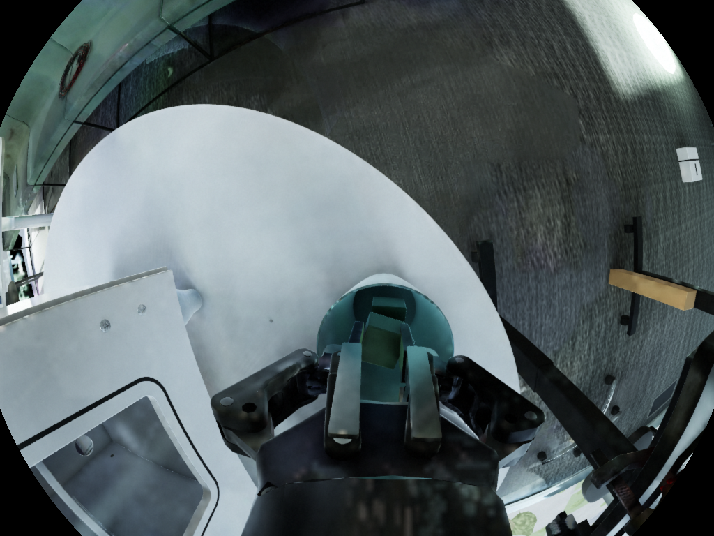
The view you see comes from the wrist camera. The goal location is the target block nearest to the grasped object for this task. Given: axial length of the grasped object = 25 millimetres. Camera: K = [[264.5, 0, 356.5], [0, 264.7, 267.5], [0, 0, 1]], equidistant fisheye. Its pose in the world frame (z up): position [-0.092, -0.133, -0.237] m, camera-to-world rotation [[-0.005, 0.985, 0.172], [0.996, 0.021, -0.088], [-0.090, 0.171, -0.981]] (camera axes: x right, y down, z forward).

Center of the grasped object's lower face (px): (381, 332)
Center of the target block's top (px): (387, 323)
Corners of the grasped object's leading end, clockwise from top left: (370, 310), (404, 321), (392, 351), (359, 342)
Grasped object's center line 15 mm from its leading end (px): (381, 341)
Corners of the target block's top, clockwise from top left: (372, 305), (406, 308), (403, 339), (369, 337)
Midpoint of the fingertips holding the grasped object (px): (380, 338)
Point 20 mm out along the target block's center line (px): (388, 334)
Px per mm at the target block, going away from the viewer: 1.2
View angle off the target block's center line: 21.8°
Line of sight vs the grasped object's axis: 24.5°
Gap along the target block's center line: 11 mm
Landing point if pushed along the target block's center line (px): (381, 326)
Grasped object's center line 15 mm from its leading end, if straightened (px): (381, 341)

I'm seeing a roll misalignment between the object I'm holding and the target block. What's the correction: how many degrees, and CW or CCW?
13.7° CCW

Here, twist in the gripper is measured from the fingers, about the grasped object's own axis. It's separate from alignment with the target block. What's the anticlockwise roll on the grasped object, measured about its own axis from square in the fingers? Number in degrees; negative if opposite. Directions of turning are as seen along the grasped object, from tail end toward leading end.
-14.3

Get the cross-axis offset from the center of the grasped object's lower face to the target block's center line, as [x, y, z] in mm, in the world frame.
[-2.8, 4.4, 0.0]

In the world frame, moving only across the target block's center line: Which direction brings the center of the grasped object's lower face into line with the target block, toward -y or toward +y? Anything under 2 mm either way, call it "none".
+y

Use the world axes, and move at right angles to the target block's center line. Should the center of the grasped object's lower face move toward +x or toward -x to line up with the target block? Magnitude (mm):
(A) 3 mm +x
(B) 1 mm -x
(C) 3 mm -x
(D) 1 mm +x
C

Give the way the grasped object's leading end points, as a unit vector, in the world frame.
[-0.01, 0.00, -1.00]

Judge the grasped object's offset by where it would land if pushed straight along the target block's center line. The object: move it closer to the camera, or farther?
Closer
